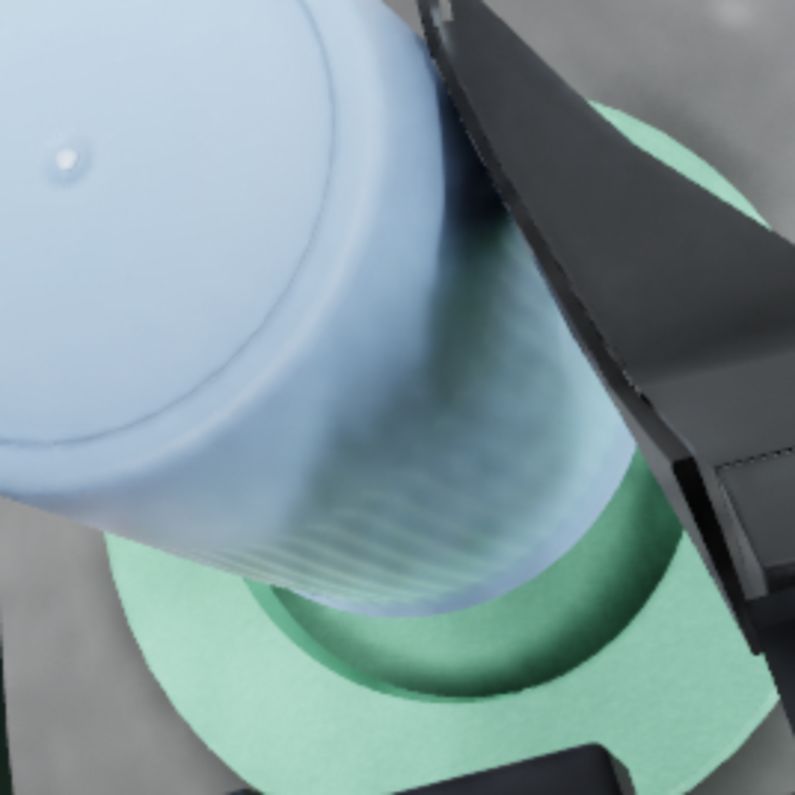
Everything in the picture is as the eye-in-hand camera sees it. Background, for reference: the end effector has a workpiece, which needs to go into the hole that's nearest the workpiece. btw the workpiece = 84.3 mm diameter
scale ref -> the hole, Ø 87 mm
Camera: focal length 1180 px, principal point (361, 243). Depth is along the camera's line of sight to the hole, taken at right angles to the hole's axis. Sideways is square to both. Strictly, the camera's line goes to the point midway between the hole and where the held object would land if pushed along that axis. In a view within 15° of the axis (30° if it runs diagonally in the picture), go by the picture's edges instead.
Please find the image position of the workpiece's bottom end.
(398, 358)
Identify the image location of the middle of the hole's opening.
(438, 438)
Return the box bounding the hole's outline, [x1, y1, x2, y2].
[212, 200, 696, 701]
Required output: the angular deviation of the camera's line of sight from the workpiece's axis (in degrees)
18°
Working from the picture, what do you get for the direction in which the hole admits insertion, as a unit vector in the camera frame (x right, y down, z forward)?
[0.30, 0.26, 0.92]
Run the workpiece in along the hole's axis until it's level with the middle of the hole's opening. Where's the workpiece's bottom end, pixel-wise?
(414, 368)
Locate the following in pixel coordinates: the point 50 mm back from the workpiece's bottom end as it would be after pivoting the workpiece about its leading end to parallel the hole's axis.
(293, 293)
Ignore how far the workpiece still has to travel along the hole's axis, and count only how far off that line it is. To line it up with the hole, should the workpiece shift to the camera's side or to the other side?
the camera's side
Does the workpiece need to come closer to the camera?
Yes.
